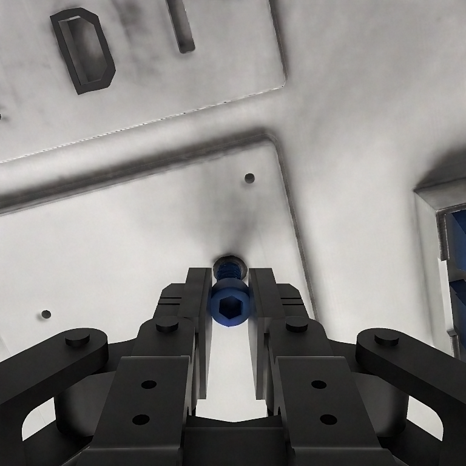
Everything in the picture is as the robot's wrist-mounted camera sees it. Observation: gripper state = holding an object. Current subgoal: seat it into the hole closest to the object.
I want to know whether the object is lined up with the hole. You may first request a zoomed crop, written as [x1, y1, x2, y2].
[180, 240, 280, 340]
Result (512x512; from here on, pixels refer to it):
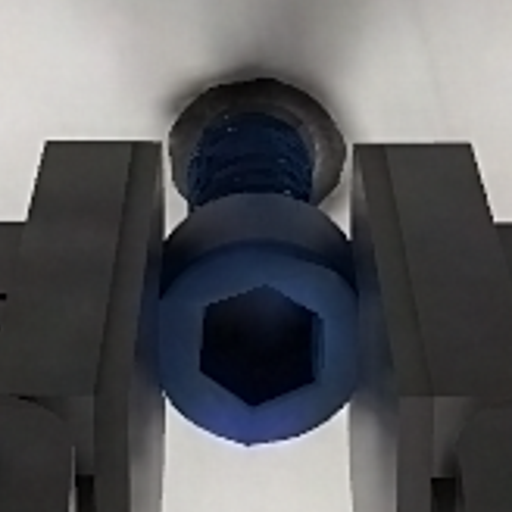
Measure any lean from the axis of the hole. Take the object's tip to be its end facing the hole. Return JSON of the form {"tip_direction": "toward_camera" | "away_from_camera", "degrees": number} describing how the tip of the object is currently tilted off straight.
{"tip_direction": "away_from_camera", "degrees": 6}
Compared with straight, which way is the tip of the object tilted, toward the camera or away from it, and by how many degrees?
Away from the camera, 6°
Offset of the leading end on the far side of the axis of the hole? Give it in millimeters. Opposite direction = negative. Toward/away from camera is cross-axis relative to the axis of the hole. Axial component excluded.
0.2
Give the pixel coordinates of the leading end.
[250, 166]
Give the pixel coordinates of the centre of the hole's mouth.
[255, 156]
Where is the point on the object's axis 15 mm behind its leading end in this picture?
[254, 255]
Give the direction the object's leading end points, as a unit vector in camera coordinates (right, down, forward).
[-0.03, -0.29, 0.96]
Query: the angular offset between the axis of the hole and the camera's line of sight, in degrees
27
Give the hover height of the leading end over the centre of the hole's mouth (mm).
1.1
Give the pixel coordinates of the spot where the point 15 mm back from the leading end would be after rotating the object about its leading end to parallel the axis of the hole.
[254, 277]
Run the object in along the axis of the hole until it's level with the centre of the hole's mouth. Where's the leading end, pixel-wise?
[249, 159]
